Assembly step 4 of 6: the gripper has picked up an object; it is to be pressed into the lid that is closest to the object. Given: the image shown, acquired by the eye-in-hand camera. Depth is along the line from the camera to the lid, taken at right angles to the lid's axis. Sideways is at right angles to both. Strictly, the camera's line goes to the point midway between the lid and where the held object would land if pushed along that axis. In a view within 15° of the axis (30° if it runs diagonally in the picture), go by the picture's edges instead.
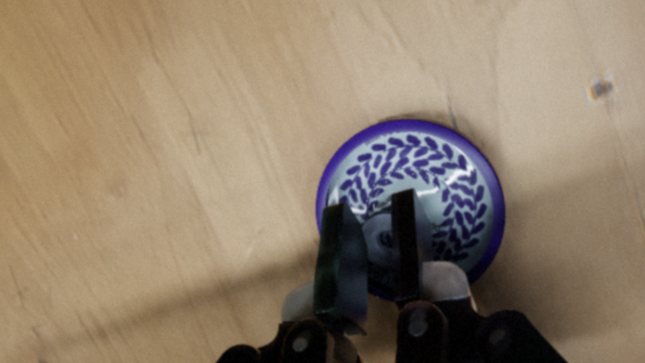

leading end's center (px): (389, 238)
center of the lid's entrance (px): (406, 217)
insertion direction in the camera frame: [0.19, -0.27, 0.94]
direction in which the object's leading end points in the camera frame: [0.20, -0.33, 0.92]
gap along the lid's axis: 4.4 mm
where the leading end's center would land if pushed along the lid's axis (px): (391, 235)
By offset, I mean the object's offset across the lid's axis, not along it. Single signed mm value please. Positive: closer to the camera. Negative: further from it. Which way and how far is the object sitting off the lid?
-8.3
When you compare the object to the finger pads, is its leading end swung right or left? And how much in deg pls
Hard to tell from this view: somewhere between 19° left and 12° right. A closer look or another angle would help.
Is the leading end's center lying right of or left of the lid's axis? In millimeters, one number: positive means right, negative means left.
-1.5
